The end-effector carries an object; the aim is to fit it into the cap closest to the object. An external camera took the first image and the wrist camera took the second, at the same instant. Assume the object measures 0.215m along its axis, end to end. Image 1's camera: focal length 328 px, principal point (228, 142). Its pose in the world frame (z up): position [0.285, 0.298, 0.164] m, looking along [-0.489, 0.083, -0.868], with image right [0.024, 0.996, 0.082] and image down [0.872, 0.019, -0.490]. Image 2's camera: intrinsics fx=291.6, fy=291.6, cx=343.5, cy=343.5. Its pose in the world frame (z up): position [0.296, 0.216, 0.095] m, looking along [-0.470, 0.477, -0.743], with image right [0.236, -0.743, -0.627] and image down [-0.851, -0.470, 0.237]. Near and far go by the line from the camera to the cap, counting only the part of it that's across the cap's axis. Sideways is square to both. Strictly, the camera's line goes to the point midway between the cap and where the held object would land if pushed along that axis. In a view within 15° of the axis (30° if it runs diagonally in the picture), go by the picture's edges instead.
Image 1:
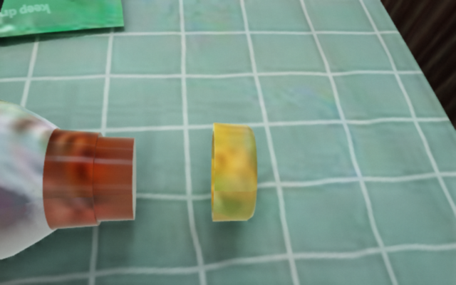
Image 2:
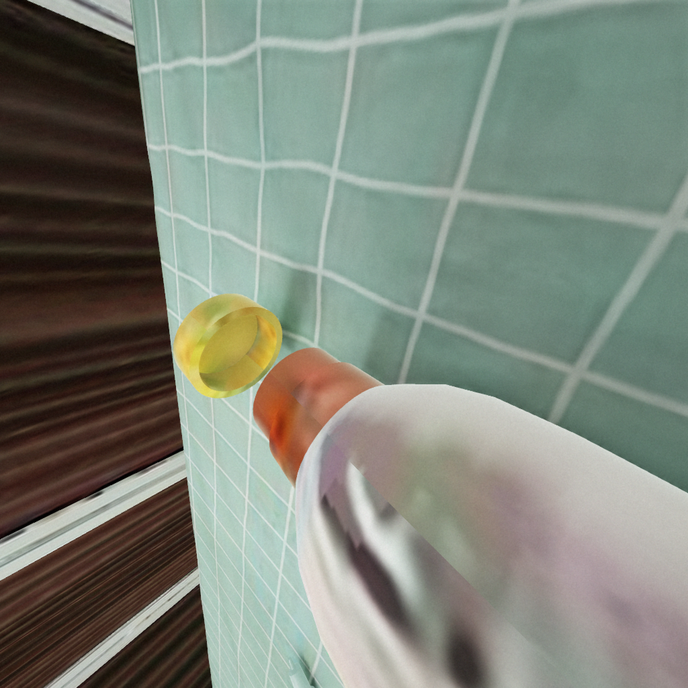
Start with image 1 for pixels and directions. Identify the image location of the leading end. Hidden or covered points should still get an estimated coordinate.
(135, 178)
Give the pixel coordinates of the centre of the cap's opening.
(213, 171)
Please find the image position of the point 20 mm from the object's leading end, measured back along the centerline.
(84, 179)
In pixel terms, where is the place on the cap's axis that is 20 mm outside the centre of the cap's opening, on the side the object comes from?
(166, 171)
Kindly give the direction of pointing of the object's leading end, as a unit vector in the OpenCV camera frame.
[0.97, 0.01, 0.25]
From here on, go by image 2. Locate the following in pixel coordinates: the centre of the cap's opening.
(241, 354)
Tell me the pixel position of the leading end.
(297, 391)
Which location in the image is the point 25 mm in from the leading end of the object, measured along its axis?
(344, 434)
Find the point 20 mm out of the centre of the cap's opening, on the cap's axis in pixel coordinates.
(271, 379)
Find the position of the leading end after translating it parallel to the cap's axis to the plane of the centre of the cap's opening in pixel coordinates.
(243, 347)
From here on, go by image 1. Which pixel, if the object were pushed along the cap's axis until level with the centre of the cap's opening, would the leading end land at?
(213, 178)
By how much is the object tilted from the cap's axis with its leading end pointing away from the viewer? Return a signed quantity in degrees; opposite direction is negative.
+9
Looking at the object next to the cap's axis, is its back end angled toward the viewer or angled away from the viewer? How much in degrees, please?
9° toward
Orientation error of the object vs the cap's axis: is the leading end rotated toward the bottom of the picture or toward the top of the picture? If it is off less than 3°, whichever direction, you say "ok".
ok
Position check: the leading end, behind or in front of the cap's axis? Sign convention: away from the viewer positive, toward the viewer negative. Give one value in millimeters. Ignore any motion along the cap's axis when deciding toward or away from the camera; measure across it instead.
-1
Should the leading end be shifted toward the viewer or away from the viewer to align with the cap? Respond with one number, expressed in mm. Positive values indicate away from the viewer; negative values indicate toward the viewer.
+1
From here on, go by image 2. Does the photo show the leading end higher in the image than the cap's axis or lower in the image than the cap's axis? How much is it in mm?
3 mm higher
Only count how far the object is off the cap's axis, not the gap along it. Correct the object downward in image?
Yes
